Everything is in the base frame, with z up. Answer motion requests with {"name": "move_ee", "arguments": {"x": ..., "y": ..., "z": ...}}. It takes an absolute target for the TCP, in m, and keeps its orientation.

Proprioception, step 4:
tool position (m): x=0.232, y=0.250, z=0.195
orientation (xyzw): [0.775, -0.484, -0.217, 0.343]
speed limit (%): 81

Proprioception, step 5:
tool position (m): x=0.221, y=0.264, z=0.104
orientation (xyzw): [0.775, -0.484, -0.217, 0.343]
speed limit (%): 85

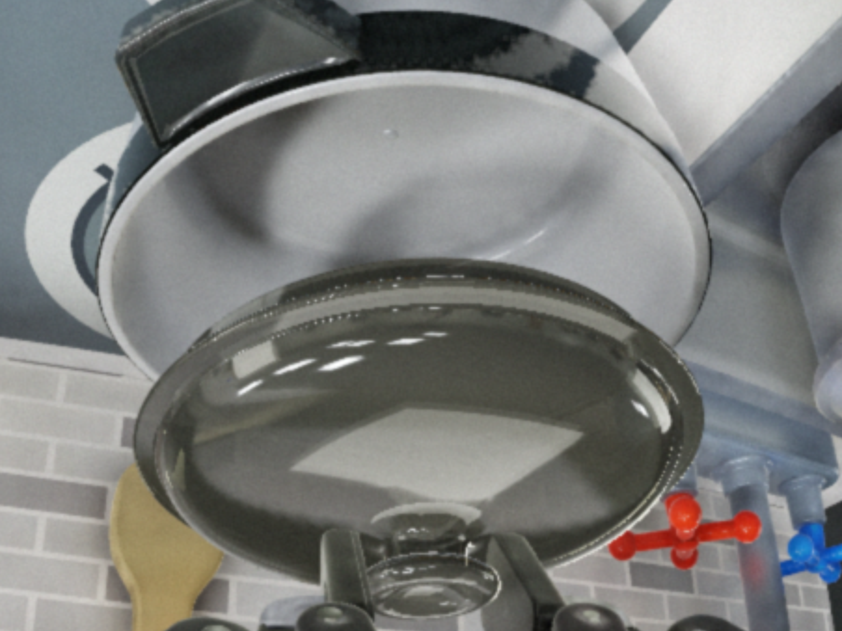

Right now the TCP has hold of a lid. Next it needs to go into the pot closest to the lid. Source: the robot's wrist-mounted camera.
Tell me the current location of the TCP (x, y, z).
x=0.221, y=0.264, z=0.104
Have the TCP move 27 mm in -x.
{"name": "move_ee", "arguments": {"x": 0.194, "y": 0.264, "z": 0.104}}
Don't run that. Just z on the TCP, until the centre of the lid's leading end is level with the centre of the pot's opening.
{"name": "move_ee", "arguments": {"x": 0.221, "y": 0.264, "z": 0.091}}
